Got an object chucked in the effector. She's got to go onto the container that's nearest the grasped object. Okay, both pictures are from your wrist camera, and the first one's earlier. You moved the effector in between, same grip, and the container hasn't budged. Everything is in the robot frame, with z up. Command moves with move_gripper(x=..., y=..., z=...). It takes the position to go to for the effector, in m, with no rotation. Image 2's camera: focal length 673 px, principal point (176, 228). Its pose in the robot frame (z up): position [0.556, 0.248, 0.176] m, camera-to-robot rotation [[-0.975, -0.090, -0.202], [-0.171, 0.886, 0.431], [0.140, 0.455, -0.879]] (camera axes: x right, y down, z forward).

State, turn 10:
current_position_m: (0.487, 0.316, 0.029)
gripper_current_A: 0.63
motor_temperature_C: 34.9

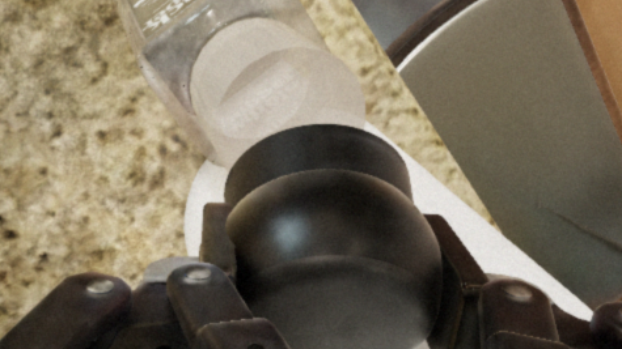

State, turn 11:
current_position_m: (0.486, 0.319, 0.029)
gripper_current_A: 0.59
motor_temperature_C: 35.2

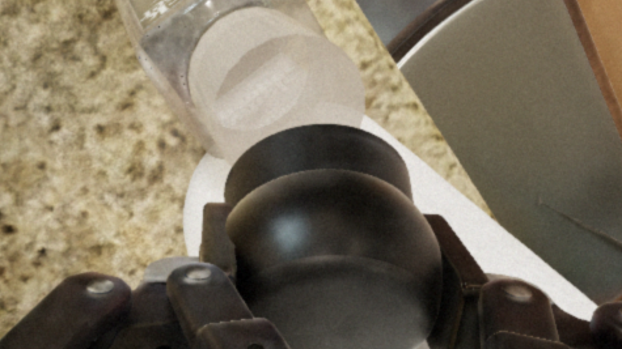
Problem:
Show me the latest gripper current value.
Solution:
0.59 A
